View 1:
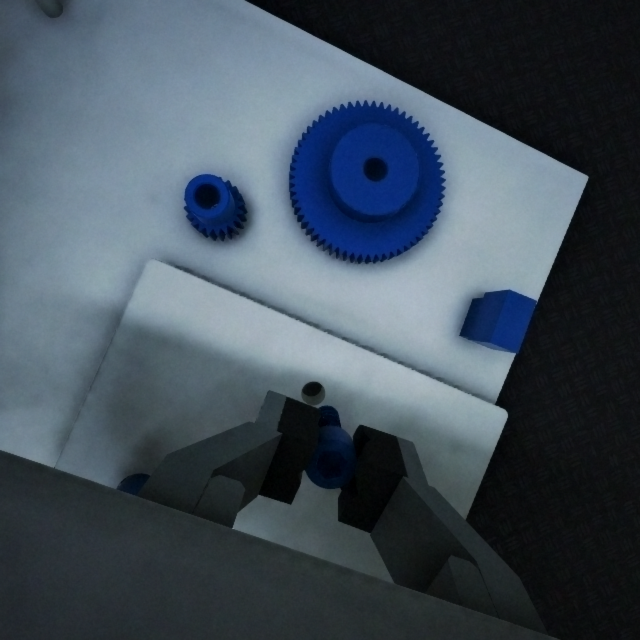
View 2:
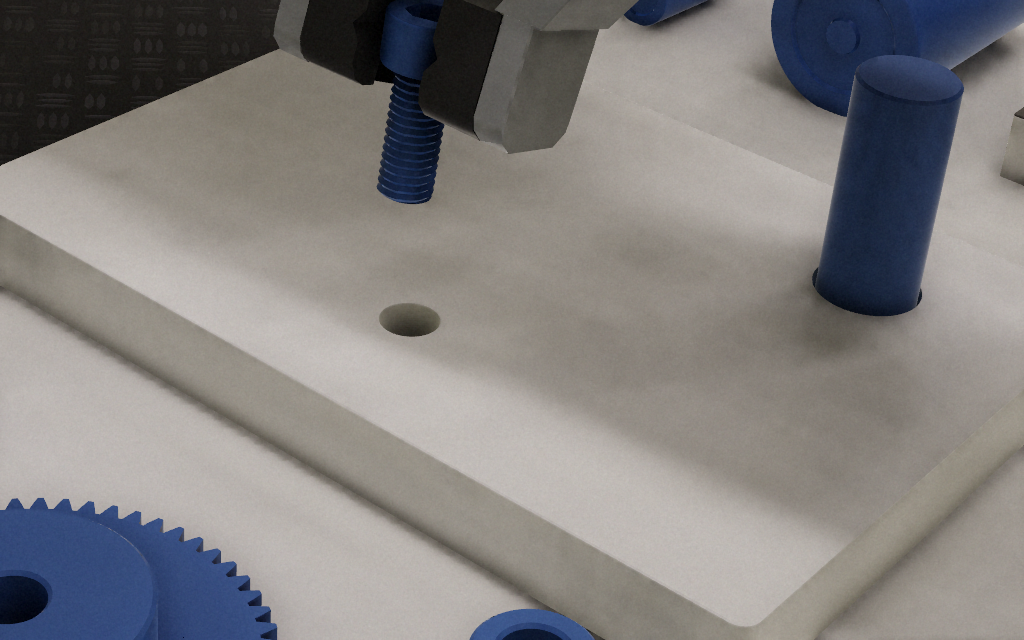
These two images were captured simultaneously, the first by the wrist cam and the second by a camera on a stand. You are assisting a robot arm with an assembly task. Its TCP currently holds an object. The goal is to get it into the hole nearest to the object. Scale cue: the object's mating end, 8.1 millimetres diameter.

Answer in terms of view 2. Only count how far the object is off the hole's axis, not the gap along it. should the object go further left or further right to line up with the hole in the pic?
further right

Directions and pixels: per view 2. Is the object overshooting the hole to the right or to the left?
left

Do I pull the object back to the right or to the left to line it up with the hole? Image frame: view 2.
right

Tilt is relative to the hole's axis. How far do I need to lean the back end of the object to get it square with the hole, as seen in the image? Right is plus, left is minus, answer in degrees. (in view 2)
-5°

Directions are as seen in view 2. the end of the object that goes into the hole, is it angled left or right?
left

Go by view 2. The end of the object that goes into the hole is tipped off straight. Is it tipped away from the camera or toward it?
toward

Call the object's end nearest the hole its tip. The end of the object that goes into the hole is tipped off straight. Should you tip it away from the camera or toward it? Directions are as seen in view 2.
away

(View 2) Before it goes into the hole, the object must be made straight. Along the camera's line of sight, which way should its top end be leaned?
Toward the camera

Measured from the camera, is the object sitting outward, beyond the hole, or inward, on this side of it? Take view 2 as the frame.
Outward

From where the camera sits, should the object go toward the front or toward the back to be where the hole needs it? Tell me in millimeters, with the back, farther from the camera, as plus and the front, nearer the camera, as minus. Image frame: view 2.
-3.7 mm

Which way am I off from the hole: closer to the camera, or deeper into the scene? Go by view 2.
Deeper into the scene.
